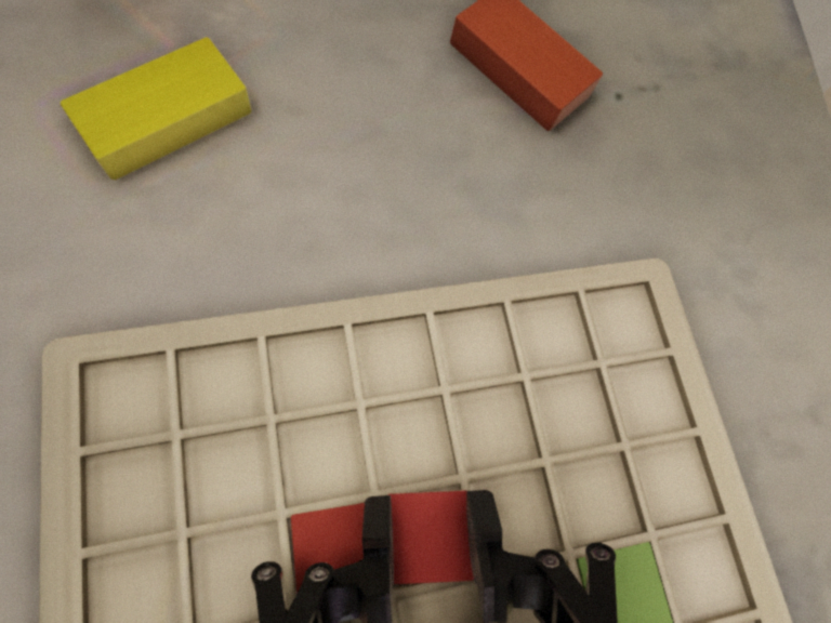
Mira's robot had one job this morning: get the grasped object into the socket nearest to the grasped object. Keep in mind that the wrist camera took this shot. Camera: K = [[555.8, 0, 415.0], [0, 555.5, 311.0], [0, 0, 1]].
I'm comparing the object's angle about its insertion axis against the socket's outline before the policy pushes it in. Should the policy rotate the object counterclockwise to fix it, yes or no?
Yes.

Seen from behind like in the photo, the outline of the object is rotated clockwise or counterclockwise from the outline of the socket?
clockwise

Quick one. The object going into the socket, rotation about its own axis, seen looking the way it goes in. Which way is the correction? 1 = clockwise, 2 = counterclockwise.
2
